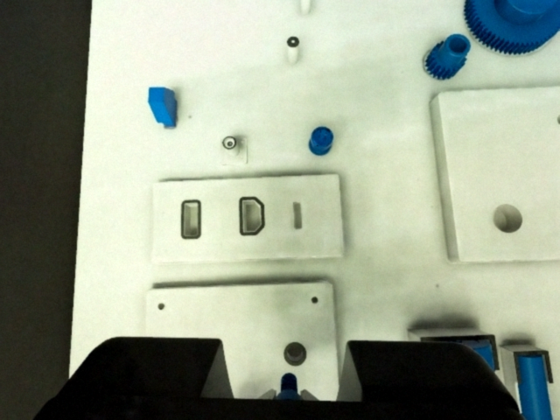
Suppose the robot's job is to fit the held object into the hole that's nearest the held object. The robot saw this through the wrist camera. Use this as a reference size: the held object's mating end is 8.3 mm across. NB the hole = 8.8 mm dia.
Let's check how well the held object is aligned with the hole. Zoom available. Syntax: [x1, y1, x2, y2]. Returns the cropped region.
[250, 320, 350, 420]
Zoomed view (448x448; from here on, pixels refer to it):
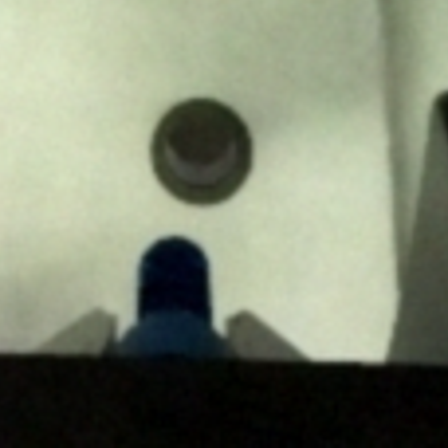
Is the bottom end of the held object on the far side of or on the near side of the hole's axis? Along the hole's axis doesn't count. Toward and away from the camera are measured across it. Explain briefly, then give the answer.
Leading end at (174, 269), hole at (201, 152)
Gap along the axis ≈ 13.9 mm
Pushed straight in, it lands at (173, 228)
Its miss has a component of 75.4 px to the far side
Scale that way ≈ 8.44 px/mm
Offset = 75.4 / 8.44 = 8.9 mm
So: far side
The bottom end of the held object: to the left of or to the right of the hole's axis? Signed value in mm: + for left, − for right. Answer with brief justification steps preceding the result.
Leading end at (174, 269), hole at (201, 152)
Gap along the axis ≈ 13.9 mm
Pushed straight in, it lands at (173, 228)
Its miss has a component of 31.4 px left
Scale that way ≈ 7.94 px/mm
Offset = 31.4 / 7.94 = 4.0 mm
So: 4.0
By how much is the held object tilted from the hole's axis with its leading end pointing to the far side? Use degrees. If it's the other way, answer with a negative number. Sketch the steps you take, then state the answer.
If it were straight, the held object would be seen about 19° from end-on
It's seen about 27° from end-on
Its tail end leans 27 - 19 = 8° to the far side, so its leading end points to the near side
So: -8
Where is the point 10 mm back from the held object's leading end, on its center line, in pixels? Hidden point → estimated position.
(172, 316)
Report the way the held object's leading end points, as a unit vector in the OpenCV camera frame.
[0.04, 0.02, 1.00]
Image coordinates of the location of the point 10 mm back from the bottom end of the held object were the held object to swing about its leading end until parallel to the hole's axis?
(174, 303)
